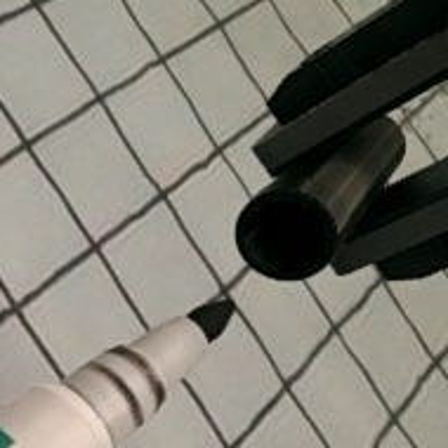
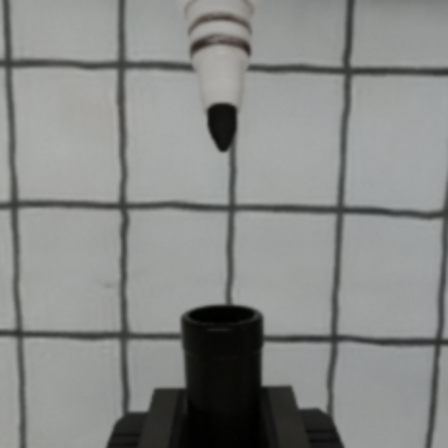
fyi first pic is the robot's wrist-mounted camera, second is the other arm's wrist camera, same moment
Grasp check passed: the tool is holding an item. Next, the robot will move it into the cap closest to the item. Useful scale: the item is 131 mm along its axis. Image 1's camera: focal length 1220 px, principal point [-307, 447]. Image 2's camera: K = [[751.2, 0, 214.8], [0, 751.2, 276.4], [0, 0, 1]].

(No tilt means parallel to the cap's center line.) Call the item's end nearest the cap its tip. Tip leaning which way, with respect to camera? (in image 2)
Toward the camera.
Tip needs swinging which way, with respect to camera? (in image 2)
Away from the camera.
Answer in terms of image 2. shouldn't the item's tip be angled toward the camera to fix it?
no
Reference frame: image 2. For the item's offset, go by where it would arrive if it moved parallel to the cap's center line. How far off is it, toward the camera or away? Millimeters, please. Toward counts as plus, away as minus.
+5 mm
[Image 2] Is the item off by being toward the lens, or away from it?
Toward the lens, 5 mm.
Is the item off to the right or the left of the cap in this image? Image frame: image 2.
The right
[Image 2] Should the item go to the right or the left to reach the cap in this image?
The left
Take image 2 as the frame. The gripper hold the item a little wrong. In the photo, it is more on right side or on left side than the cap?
Right side
